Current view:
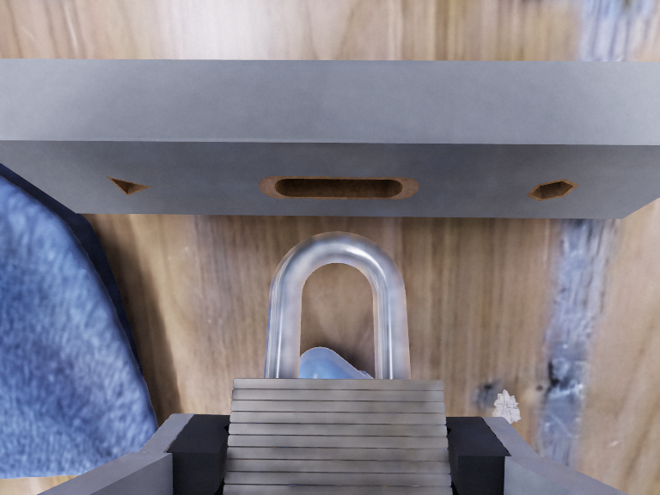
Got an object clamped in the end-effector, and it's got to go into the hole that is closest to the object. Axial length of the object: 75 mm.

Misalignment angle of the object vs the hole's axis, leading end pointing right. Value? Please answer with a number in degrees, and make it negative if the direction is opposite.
0
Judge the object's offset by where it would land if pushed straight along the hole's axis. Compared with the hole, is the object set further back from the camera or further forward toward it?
Further forward
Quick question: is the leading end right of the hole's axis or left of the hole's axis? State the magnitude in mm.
left, 0.2 mm
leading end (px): (337, 232)
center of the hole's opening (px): (338, 188)
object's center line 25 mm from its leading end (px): (337, 329)
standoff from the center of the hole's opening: 14.4 mm
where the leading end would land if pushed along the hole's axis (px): (337, 183)
